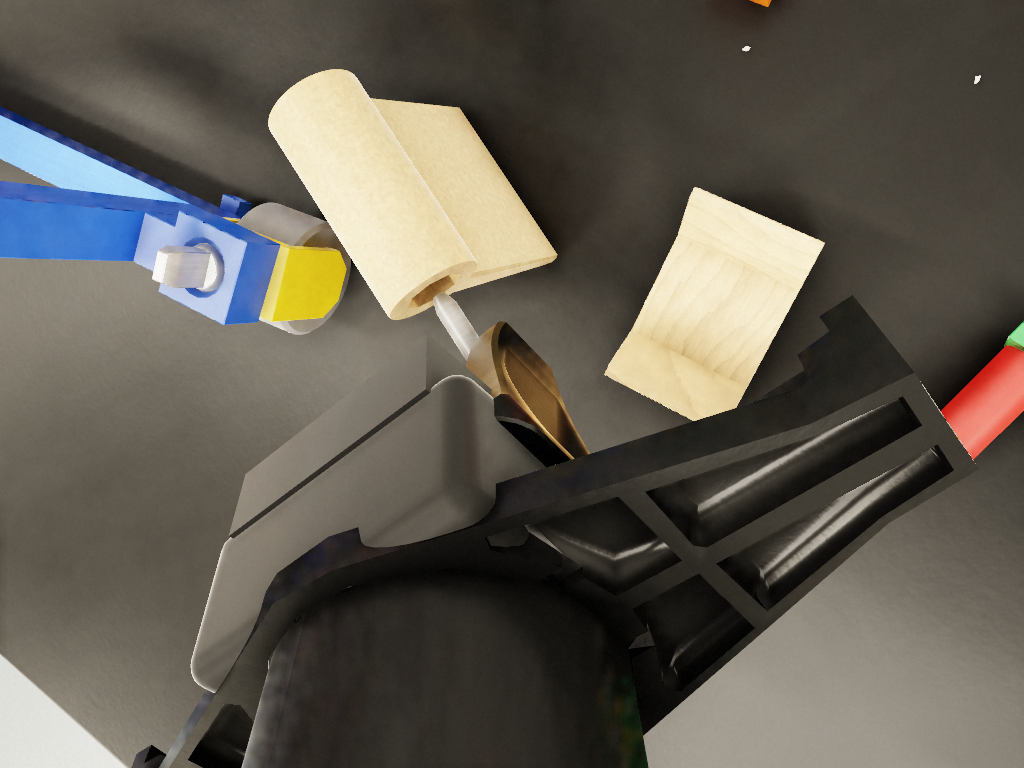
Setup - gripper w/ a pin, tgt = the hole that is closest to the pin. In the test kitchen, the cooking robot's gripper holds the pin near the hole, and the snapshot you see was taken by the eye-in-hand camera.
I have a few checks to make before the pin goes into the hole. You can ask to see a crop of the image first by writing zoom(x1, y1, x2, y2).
zoom(340, 230, 470, 360)
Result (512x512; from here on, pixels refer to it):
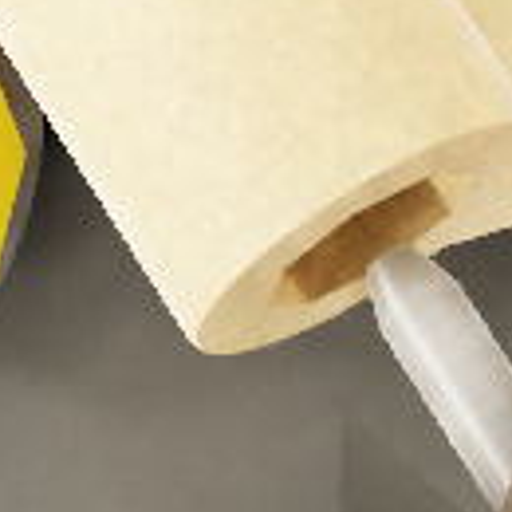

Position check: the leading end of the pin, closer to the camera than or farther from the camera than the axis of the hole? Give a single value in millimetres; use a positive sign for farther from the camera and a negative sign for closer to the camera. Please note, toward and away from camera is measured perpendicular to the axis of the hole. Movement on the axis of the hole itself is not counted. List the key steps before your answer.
Leading end at (387, 257), hole at (370, 240)
Gap along the axis ≈ 2.3 mm
Pushed straight in, it lands at (369, 228)
Its miss has a component of 10.8 px closer to the camera
Scale that way ≈ 3.76 px/mm
Offset = 10.8 / 3.76 = 2.9 mm
Final answer: -2.9

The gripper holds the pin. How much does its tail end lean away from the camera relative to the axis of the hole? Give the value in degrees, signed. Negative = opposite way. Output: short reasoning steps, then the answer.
If it were straight, the pin would be seen about 76° from end-on
It's seen about 76° from end-on
Its tail end leans 76 - 76 = 0°
Final answer: 0

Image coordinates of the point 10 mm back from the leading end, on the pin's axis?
(468, 383)

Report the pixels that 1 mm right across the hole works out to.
15.0

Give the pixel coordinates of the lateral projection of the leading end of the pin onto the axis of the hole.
(388, 269)
